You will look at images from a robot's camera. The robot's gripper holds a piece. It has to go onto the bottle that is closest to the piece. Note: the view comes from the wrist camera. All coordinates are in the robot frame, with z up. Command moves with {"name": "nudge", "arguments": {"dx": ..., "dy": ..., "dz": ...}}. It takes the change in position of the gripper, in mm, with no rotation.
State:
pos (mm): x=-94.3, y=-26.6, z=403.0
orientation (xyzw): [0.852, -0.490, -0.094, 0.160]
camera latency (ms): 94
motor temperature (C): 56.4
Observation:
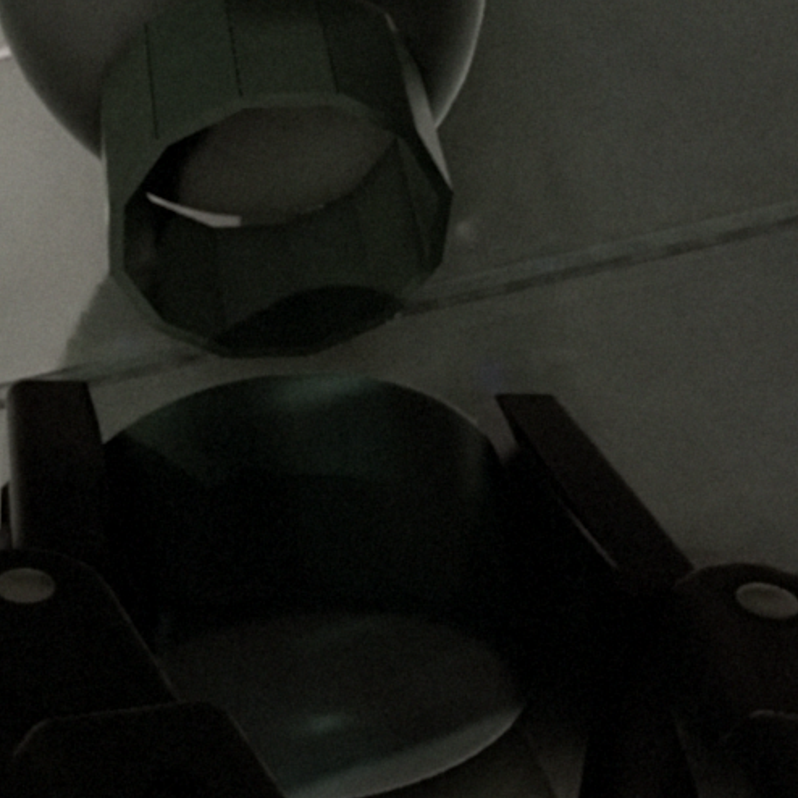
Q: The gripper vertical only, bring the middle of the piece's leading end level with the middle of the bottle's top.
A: {"name": "nudge", "arguments": {"dx": 0.0, "dy": 0.0, "dz": -23.3}}
